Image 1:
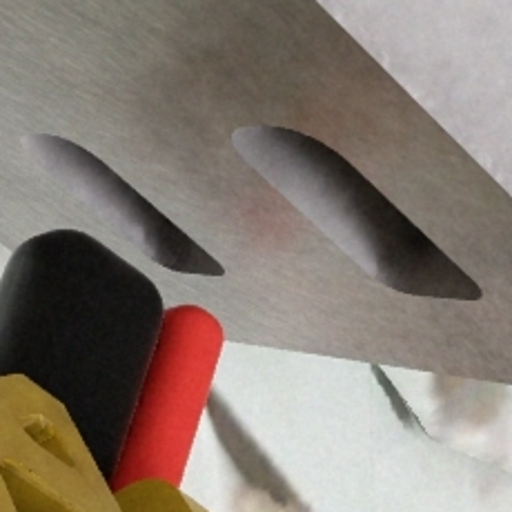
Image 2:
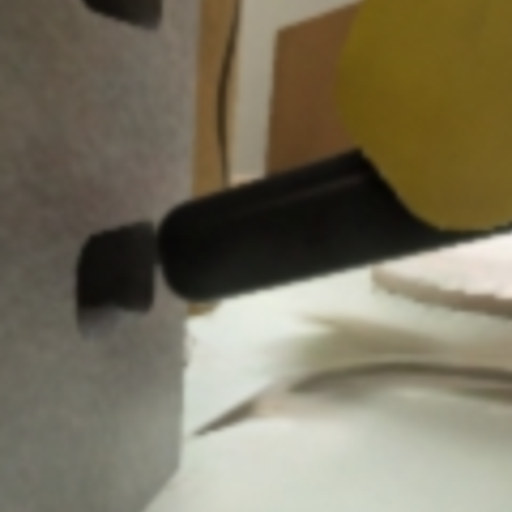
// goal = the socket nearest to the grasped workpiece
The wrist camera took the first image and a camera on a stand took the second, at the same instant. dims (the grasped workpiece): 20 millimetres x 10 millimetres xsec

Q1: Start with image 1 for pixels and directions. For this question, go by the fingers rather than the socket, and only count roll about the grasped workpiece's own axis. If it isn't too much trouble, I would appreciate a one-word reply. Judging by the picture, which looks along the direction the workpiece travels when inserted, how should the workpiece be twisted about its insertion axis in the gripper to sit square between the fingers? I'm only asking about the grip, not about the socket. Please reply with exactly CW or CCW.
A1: CW

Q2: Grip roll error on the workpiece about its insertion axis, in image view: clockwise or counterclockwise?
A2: counterclockwise

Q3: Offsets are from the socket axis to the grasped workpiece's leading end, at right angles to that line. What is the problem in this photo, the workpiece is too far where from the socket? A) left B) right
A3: B

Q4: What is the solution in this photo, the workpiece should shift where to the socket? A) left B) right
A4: A

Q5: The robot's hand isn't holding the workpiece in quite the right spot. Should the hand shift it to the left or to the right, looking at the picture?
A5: It should shift it to the left.

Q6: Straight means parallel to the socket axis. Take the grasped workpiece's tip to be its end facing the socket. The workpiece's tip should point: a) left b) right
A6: b

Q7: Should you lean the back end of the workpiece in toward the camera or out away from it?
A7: away

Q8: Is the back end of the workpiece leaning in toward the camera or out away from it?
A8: toward

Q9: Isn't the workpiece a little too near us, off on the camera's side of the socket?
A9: Yes
